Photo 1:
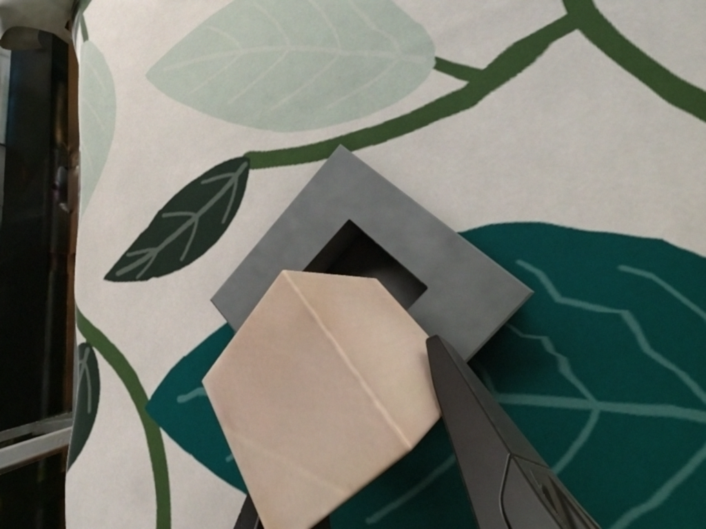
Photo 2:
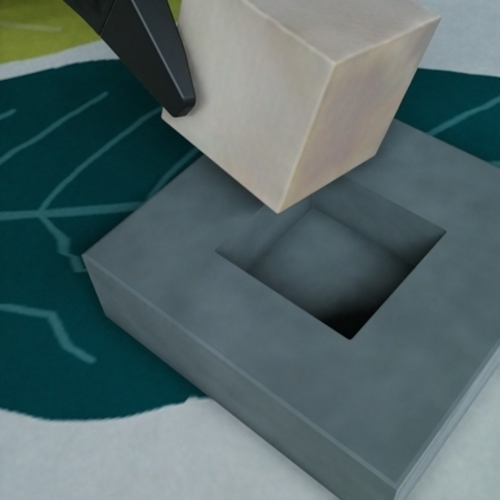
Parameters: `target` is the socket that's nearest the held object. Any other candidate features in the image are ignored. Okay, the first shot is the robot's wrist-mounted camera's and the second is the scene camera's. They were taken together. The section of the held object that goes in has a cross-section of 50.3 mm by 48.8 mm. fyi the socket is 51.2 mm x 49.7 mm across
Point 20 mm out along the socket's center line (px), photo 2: [333, 196]
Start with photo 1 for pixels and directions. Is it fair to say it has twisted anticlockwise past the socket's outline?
No
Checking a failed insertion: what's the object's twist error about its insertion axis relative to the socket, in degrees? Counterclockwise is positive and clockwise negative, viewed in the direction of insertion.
-3.1°
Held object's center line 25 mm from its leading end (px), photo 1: [339, 382]
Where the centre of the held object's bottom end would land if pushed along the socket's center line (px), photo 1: [384, 359]
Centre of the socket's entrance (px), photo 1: [350, 289]
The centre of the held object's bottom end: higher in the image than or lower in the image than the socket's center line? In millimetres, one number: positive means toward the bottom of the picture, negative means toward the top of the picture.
30.9
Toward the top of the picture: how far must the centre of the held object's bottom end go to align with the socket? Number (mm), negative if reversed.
30.9
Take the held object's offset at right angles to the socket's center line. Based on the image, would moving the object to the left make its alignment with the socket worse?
No
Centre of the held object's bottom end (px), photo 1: [376, 365]
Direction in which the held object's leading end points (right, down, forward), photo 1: [0.55, 0.08, 0.83]
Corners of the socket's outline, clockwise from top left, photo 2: [213, 251], [312, 159], [447, 230], [352, 342]
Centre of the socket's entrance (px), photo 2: [330, 240]
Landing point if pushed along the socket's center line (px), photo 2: [272, 172]
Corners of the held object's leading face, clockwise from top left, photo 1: [375, 276], [471, 381], [378, 460], [309, 354]
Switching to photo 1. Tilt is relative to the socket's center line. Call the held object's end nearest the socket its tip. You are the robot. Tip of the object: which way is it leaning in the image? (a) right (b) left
a
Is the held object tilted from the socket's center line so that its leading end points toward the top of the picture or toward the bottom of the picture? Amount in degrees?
3.0° up
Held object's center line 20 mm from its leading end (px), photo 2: [287, 84]
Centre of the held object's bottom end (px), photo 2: [270, 137]
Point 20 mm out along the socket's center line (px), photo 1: [336, 286]
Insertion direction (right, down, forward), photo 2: [0.05, 0.62, 0.79]
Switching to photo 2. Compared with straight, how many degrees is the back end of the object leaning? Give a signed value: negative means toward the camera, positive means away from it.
+4.9°
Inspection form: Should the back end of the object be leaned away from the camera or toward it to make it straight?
The back end should be leaned 4.9° toward the camera.
